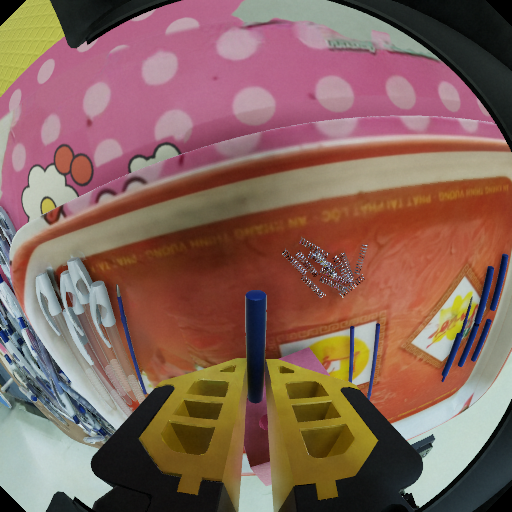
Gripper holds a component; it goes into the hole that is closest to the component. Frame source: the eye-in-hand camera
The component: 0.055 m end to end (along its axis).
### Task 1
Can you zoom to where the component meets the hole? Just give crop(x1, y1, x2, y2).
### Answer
crop(200, 340, 310, 450)
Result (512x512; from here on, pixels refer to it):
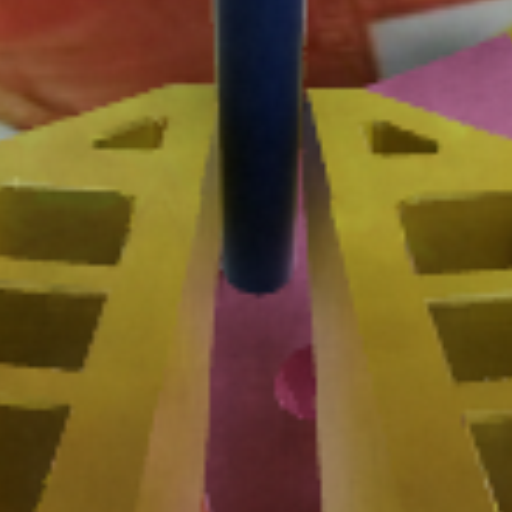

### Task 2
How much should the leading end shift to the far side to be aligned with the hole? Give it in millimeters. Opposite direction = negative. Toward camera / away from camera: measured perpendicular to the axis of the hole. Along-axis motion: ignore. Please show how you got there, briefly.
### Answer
Leading end at (258, 269), hole at (323, 380)
Gap along the axis ≈ 21.5 mm
Pushed straight in, it lands at (298, 371)
Its miss has a component of 16.1 px to the far side
Scale that way ≈ 7.42 px/mm
Offset = 16.1 / 7.42 = 2.2 mm
Answer: -2.2

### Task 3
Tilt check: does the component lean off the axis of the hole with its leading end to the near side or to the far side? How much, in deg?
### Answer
4° to the far side

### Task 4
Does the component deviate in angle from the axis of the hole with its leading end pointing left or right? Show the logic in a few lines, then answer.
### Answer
Leading end at (258, 269)
30 mm back along its center line: (259, 56)
If it were straight, that would be at (180, 59)
The difference has a component of 75.2 px right
At about 12.7 px/mm, that's 75.2 / 12.7 = 5.9 mm
Its tail end leans asin(5.9 / 30) = 11° that way, so its leading end points left
Answer: Left
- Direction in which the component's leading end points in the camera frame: [0.00, 0.93, 0.36]
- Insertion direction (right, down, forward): [0.20, 0.92, 0.35]
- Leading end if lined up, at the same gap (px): (285, 278)
